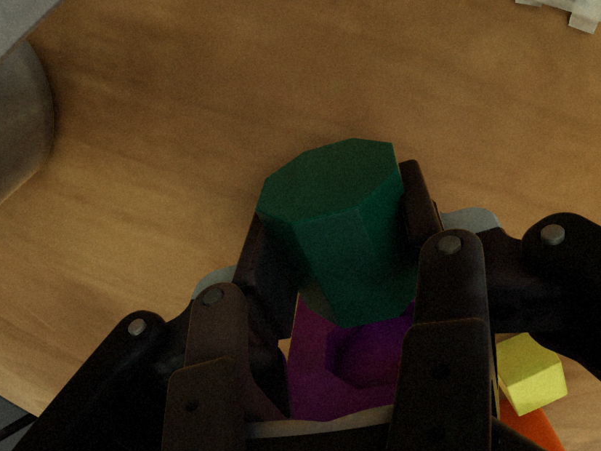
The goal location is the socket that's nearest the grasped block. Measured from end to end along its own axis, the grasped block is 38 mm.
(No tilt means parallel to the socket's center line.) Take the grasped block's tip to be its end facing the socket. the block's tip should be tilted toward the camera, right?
yes
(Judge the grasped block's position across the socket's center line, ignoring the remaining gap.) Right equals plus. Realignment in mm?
-3.6 mm
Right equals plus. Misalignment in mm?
3.6 mm
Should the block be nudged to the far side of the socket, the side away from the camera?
No
